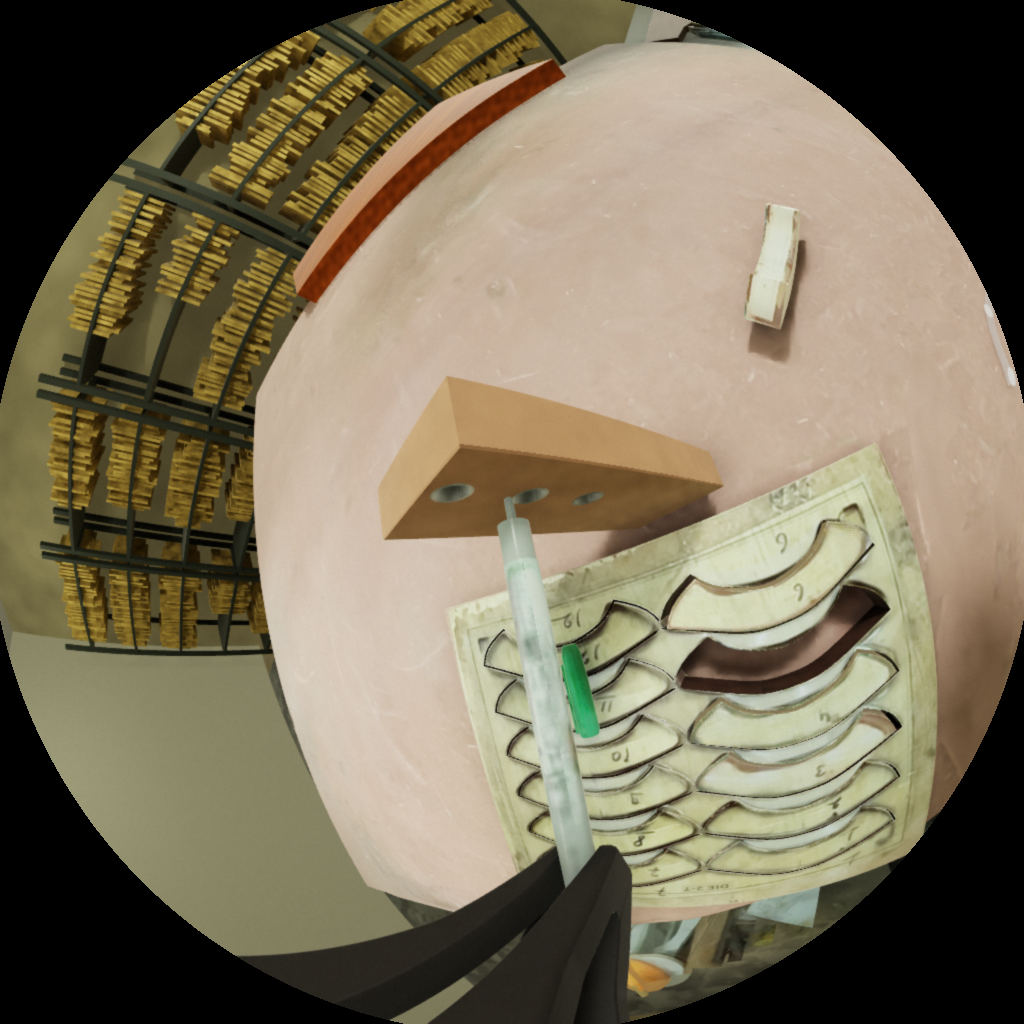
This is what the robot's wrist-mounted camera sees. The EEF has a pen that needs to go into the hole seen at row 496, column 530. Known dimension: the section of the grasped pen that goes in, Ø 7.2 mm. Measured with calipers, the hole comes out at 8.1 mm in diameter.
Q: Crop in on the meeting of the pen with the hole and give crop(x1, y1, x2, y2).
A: crop(420, 420, 600, 600)
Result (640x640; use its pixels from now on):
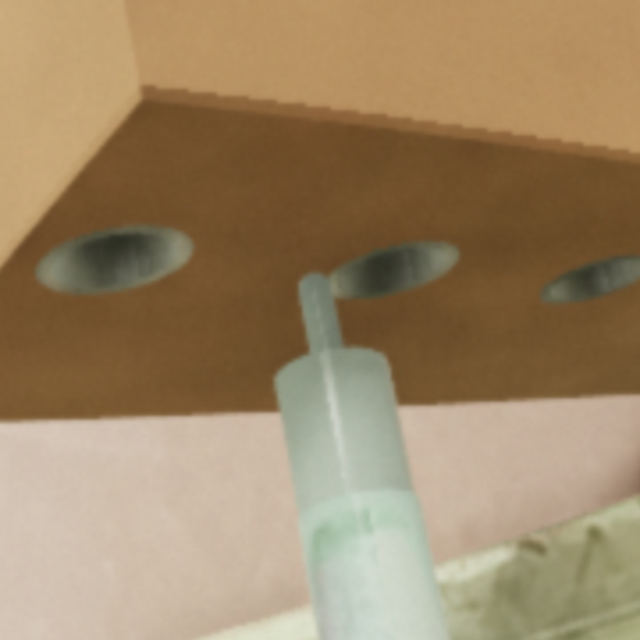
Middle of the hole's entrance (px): [392, 271]
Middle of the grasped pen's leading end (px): [312, 274]
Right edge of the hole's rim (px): [446, 257]
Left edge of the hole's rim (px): [337, 285]
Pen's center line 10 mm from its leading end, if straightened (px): [347, 419]
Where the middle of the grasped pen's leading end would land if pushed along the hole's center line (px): [305, 248]
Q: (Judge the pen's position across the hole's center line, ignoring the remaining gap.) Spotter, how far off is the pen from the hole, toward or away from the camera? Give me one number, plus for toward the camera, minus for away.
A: +8.6 mm
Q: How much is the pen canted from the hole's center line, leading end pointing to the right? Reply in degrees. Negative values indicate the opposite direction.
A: 2
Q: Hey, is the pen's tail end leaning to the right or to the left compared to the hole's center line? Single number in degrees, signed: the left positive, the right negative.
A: 2
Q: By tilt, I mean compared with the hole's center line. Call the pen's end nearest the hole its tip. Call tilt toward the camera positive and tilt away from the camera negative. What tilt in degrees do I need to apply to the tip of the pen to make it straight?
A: +8°
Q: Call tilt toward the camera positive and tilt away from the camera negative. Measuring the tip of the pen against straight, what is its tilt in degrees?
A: -8°
